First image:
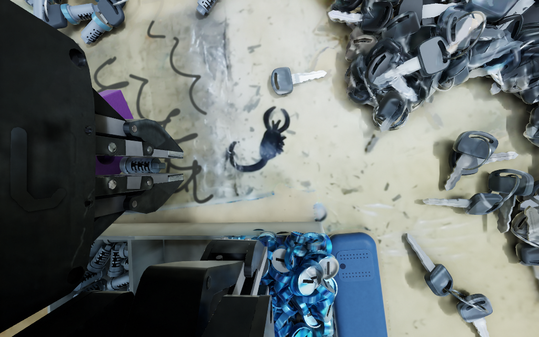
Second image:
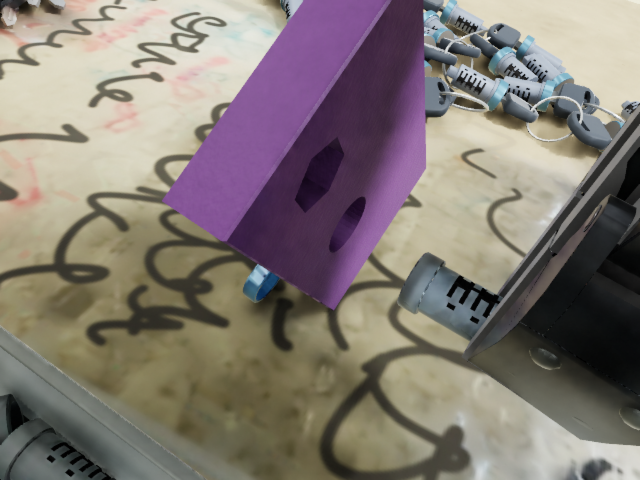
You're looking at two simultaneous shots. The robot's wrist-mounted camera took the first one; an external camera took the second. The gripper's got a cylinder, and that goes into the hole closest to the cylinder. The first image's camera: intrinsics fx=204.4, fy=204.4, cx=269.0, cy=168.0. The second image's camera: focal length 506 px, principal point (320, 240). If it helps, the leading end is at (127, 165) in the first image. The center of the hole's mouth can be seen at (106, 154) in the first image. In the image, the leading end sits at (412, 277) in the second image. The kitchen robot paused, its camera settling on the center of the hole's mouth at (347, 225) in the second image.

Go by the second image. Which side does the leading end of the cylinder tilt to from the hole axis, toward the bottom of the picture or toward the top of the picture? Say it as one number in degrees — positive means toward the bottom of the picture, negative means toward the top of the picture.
2
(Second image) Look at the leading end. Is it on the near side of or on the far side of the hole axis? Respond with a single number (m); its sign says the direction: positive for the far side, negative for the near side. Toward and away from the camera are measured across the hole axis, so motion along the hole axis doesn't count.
-0.009
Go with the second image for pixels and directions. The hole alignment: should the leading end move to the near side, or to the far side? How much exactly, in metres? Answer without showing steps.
far side, 0.009 m
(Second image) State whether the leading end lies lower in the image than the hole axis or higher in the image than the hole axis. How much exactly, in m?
lower, 0.003 m
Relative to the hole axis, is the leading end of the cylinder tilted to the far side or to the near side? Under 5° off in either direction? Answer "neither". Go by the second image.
neither
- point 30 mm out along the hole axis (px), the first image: (139, 155)
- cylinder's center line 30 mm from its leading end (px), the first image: (161, 165)
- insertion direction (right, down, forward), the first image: [-0.99, -0.03, 0.12]
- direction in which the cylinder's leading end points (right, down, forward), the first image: [-0.99, -0.02, 0.16]
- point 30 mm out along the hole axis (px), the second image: (446, 283)
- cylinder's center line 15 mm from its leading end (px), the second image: (469, 310)
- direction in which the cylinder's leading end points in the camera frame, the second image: [-0.82, -0.47, 0.33]
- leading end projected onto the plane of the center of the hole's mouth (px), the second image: (333, 230)
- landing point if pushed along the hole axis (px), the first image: (101, 164)
